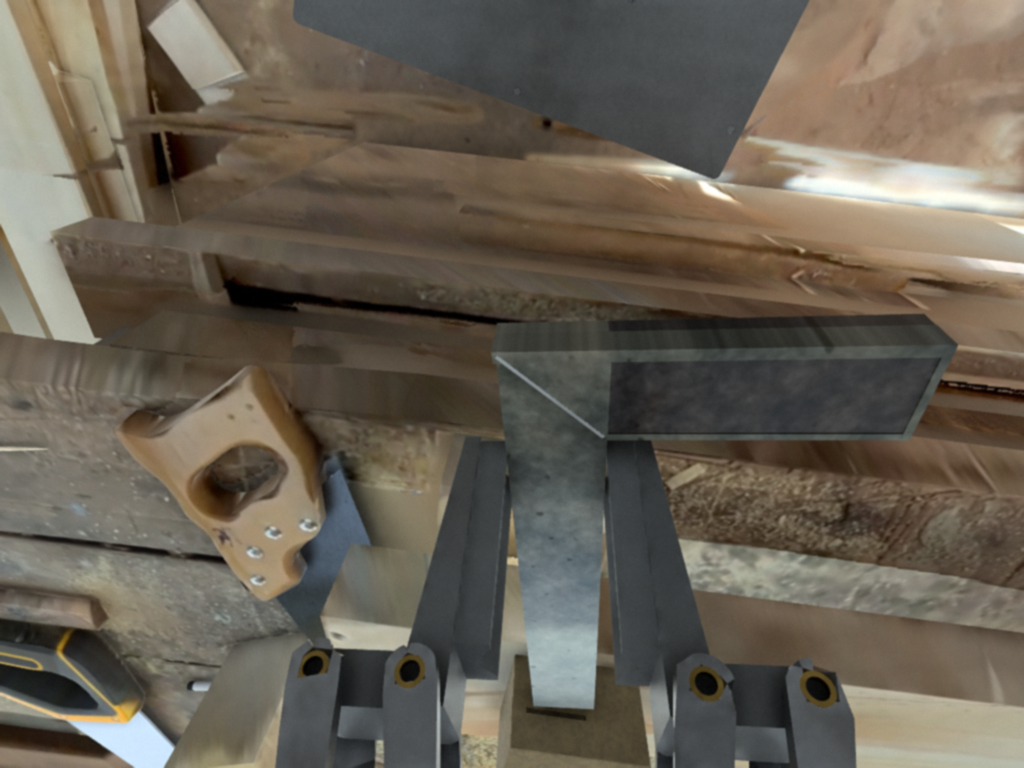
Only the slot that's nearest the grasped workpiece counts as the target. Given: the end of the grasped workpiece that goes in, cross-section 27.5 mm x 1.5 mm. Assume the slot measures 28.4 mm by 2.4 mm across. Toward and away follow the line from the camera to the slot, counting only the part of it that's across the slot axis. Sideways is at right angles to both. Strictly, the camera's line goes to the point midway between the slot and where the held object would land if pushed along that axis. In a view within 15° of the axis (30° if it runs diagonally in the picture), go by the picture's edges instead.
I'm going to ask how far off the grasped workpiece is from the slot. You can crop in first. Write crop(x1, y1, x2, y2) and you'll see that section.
crop(490, 540, 700, 750)
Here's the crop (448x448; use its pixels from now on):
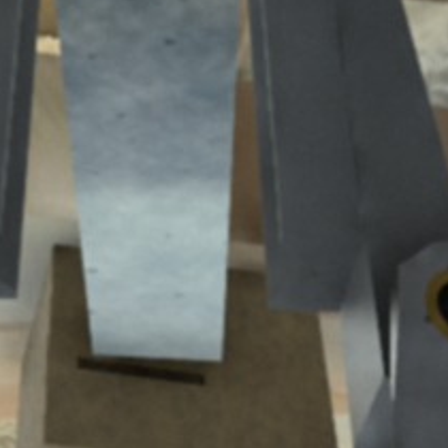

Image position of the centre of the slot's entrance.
[141, 371]

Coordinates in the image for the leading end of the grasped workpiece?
[157, 353]

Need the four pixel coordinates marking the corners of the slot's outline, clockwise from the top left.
[77, 356], [204, 374], [205, 386], [77, 368]

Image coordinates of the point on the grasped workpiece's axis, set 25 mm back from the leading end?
[155, 300]

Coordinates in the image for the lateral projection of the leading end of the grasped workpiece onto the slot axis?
[148, 351]

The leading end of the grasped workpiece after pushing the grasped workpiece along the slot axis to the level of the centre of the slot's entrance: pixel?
[149, 373]

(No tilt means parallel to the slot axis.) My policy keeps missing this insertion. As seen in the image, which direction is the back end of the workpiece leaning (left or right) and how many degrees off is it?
Left, 9 degrees

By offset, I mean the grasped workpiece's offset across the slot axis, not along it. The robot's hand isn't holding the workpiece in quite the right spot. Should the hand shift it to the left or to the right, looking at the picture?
It should shift it to the left.

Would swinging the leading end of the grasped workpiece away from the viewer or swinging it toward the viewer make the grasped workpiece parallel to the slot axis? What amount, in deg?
toward, 10°

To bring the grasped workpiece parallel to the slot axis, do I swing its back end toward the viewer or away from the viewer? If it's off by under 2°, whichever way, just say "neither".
away

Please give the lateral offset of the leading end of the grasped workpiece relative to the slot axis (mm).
1.9 mm

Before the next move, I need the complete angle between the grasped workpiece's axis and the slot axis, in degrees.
13°
